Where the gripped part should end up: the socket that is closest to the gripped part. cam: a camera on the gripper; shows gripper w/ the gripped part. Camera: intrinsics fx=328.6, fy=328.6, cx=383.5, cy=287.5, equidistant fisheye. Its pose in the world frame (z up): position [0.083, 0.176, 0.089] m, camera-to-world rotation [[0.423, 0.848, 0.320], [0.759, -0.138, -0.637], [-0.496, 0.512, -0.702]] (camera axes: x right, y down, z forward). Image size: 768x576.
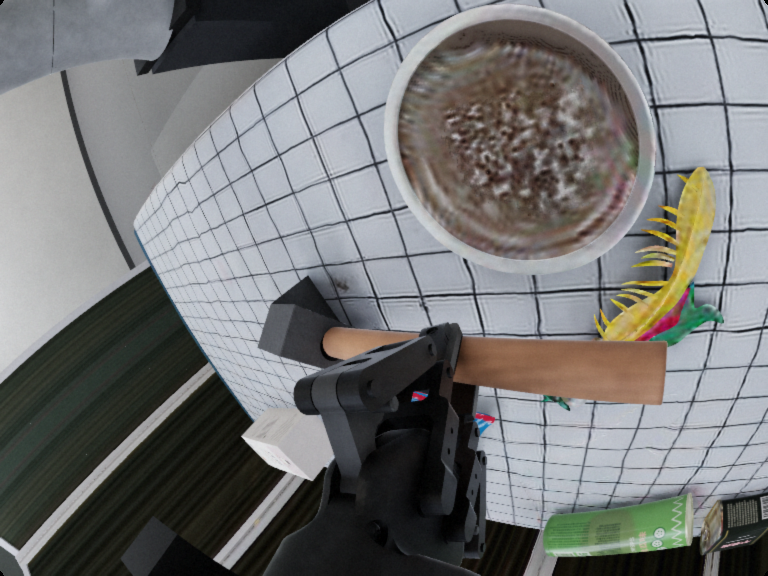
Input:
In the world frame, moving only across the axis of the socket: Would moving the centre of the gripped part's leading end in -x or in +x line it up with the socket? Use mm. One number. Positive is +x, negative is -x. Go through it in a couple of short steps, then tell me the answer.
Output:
Move down in the image ≈ 3.3 mm, along [0.68, -0.14, 0.72]
Move away from the camera ≈ -0.2 mm, along [0.73, 0.13, -0.67]
x: 3.3 × 0.68 + -0.2 × 0.73 = 2.1 mm
Final answer: 2.1

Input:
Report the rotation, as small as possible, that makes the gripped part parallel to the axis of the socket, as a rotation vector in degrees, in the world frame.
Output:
[0, 0, -1]

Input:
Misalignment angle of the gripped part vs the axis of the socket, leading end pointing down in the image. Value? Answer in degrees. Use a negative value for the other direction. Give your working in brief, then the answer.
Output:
Leading end at (335, 342)
50 mm back along its center line: (371, 347)
If it were straight, that would be at (371, 348)
The difference has a component of 1.0 px up in the image
At about 1.35 px/mm, that's 1.0 / 1.35 = 0.7 mm
Its rear end leans asin(0.7 / 50) = 1° that way, so its leading end points down in the image
Final answer: 1

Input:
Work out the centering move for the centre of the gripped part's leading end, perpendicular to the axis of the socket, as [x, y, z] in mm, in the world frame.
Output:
[2.1, -0.5, 2.5]

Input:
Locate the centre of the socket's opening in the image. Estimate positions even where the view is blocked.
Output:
(333, 345)

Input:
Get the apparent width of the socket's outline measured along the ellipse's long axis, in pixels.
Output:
31 px

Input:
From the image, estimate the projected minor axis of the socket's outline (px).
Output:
26 px

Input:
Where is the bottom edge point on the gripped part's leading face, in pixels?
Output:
(332, 357)

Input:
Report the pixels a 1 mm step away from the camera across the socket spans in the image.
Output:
1.0

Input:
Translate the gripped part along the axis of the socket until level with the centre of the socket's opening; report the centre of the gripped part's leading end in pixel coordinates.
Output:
(334, 341)
